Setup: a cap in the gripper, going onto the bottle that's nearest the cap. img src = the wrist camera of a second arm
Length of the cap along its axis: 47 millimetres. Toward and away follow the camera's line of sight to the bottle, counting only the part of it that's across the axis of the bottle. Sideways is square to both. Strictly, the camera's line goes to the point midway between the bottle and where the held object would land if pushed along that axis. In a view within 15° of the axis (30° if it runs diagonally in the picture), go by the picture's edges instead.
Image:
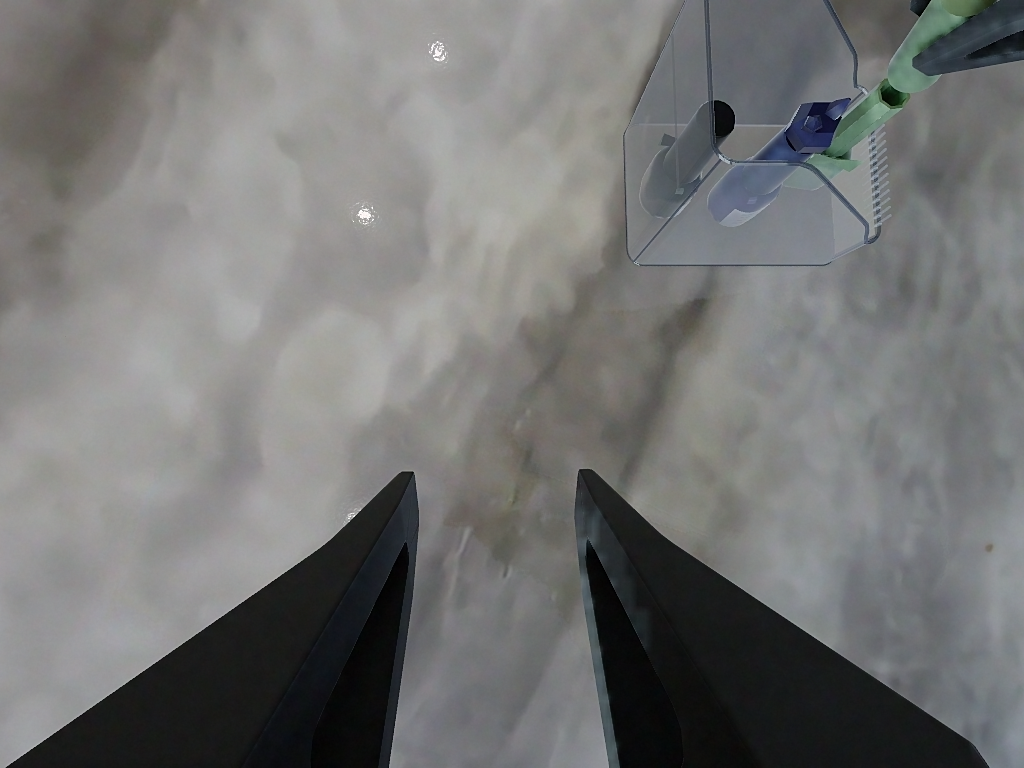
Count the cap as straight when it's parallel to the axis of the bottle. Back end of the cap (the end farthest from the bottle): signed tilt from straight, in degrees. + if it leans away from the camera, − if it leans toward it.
-18°

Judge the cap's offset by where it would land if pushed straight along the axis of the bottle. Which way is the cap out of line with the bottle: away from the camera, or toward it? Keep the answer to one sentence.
It is out of line toward the camera.

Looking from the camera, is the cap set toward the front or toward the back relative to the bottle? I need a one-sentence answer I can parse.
It is set toward the front.

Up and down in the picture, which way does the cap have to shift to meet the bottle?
Down
